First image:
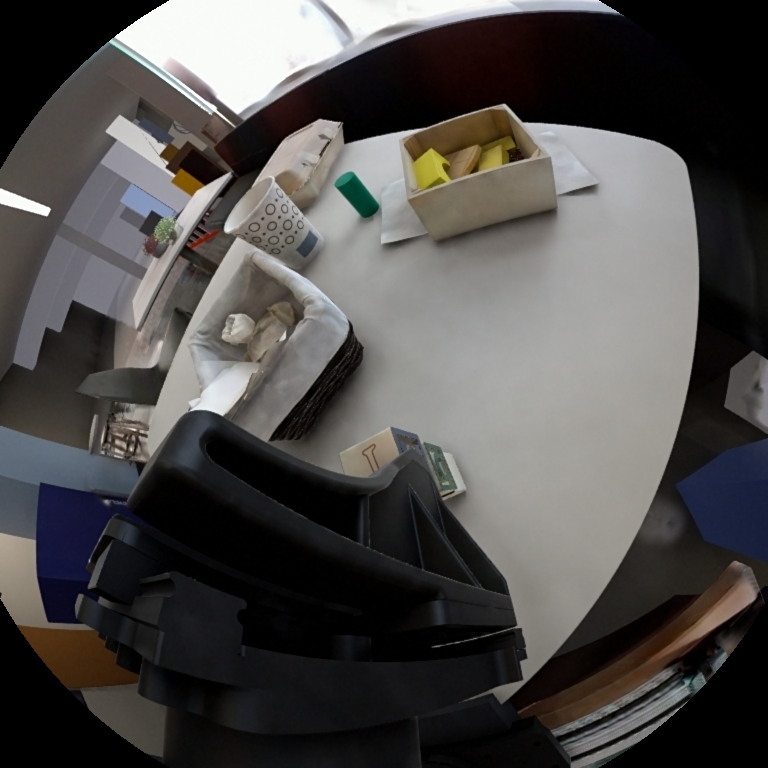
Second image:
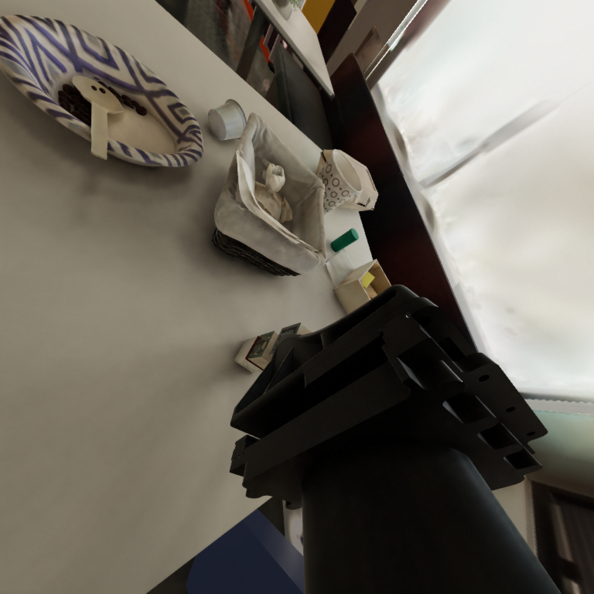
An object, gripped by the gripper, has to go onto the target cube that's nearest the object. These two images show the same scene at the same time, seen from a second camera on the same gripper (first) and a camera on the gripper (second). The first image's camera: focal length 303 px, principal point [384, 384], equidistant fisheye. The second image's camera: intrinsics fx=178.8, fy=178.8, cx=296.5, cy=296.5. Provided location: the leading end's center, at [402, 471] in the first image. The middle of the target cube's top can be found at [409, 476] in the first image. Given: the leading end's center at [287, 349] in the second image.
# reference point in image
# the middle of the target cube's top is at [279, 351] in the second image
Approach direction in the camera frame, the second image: [-0.63, 0.31, 0.71]
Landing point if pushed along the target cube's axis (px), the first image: [410, 472]
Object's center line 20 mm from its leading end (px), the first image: [382, 471]
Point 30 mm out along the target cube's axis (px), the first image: [382, 475]
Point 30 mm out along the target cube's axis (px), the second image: [298, 348]

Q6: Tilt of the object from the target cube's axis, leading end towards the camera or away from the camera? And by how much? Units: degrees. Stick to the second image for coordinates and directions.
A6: 1° away

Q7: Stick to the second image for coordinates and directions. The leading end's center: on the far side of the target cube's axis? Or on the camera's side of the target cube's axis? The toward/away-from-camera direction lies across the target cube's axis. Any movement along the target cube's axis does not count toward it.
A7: Far side

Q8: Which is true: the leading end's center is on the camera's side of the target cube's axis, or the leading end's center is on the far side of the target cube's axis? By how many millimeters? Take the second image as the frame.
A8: 2.4 mm to the far side
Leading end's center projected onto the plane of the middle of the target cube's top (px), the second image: [281, 350]

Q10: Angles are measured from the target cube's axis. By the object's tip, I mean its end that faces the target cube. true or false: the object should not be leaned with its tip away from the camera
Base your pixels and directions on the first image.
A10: false

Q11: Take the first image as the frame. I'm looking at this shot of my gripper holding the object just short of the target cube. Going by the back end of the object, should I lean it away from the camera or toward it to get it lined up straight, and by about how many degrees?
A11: Toward the camera, 2°
